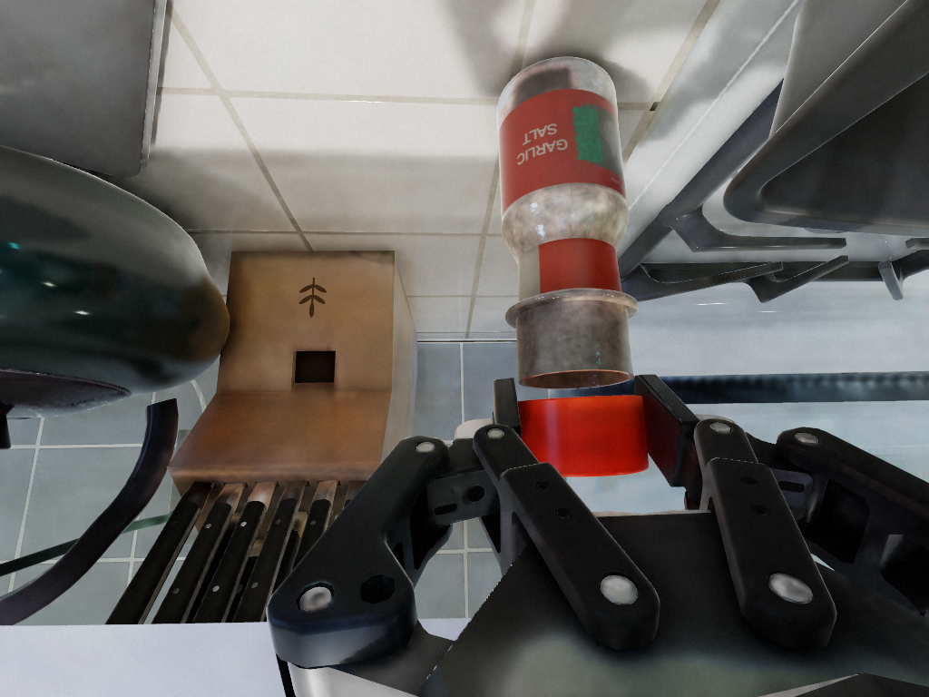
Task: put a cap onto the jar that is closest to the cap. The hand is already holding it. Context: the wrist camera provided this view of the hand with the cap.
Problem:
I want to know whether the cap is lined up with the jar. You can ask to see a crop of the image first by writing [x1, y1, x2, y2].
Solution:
[450, 280, 690, 520]
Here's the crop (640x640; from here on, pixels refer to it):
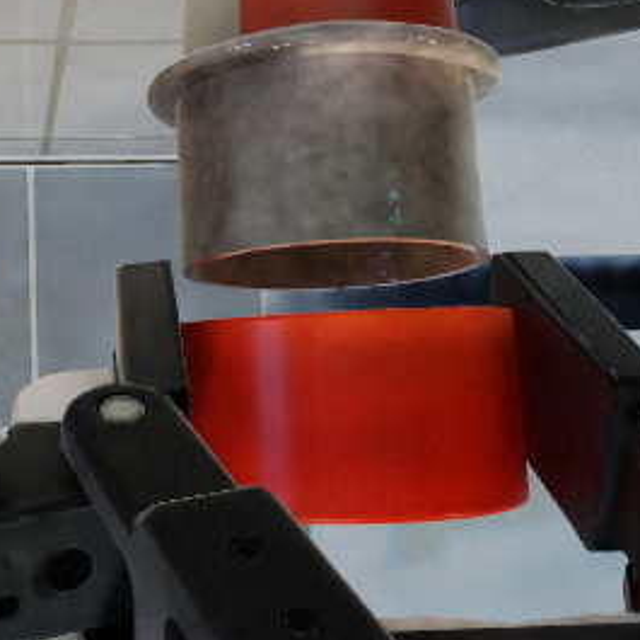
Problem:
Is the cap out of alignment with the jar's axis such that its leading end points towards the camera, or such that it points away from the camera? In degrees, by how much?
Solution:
5° towards
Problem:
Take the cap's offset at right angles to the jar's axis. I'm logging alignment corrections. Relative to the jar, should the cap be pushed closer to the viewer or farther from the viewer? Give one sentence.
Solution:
It should be pushed closer to the viewer.
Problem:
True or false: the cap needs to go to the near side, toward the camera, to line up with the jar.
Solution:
True
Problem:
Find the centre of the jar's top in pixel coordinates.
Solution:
[332, 267]
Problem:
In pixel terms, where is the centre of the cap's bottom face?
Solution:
[336, 317]
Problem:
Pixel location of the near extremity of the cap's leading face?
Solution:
[335, 311]
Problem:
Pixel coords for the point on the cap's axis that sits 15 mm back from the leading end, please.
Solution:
[345, 436]
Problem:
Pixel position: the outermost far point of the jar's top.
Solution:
[334, 289]
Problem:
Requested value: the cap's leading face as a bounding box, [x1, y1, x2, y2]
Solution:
[170, 306, 511, 326]
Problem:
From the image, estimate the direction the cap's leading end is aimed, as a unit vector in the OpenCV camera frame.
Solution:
[-0.04, -0.99, 0.15]
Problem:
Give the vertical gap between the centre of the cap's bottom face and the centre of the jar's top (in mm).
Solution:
5.5
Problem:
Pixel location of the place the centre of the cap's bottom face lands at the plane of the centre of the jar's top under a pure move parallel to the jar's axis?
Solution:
[333, 275]
